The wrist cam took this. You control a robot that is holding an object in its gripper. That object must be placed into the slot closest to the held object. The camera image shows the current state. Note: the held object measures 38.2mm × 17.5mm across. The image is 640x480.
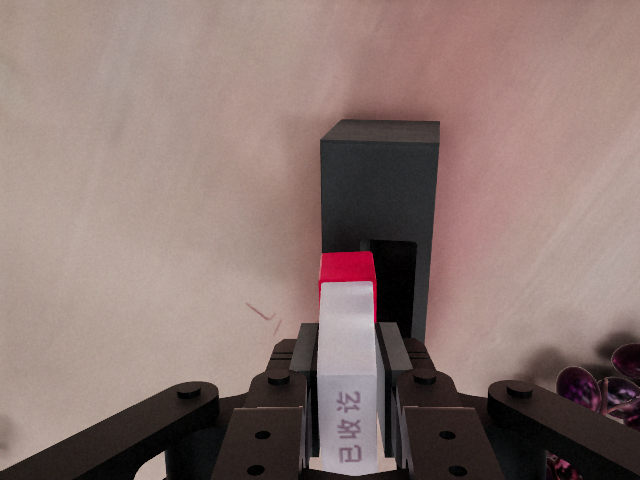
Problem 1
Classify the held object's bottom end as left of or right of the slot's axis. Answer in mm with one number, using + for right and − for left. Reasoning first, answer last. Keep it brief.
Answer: Leading end at (347, 301), slot at (386, 291)
Gap along the axis ≈ 8.8 mm
Pushed straight in, it lands at (351, 289)
Its miss has a component of 34.0 px left
Scale that way ≈ 2.77 px/mm
Offset = 34.0 / 2.77 = 12.3 mm
Answer: -12.3
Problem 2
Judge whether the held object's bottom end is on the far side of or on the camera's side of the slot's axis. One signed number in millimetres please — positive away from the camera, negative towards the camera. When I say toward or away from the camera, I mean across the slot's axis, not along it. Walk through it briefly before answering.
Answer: Leading end at (347, 301), slot at (386, 291)
Gap along the axis ≈ 8.8 mm
Pushed straight in, it lands at (351, 289)
Its miss has a component of 7.5 px away from the camera
Scale that way ≈ 2.41 px/mm
Offset = 7.5 / 2.41 = 3.1 mm
Answer: 3.1
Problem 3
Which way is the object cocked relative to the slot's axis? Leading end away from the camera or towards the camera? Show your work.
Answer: Leading end at (347, 301)
50 mm back along its center line: (349, 393)
If it were straight, that would be at (316, 394)
The difference has a component of 8.2 px towards the camera
At about 3.02 px/mm, that's 8.2 / 3.02 = 2.7 mm
Its rear end leans asin(2.7 / 50) = 3° that way, so its leading end points away from the camera
Answer: away
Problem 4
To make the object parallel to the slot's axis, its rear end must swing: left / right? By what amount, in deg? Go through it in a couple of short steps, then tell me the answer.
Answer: Leading end at (347, 301)
50 mm back along its center line: (349, 393)
If it were straight, that would be at (316, 394)
The difference has a component of 31.5 px right
At about 3.86 px/mm, that's 31.5 / 3.86 = 8.2 mm
Its rear end leans asin(8.2 / 50) = 9° that way, so its leading end points left
Answer: 9 deg left
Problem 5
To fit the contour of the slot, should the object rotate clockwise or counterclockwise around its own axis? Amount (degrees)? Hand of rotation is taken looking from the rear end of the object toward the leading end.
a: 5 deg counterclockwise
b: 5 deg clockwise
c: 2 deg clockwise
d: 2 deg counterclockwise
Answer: c
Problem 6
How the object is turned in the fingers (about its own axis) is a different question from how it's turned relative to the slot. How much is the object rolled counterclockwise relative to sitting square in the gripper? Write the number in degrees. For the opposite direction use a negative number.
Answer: 1
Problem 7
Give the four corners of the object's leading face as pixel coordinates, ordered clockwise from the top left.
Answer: (320, 251), (372, 250), (372, 347), (324, 347)
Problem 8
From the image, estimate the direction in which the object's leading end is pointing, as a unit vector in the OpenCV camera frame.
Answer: [0.04, -0.37, 0.93]
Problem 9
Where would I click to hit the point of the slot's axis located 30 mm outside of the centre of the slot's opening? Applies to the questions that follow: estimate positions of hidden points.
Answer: (377, 337)
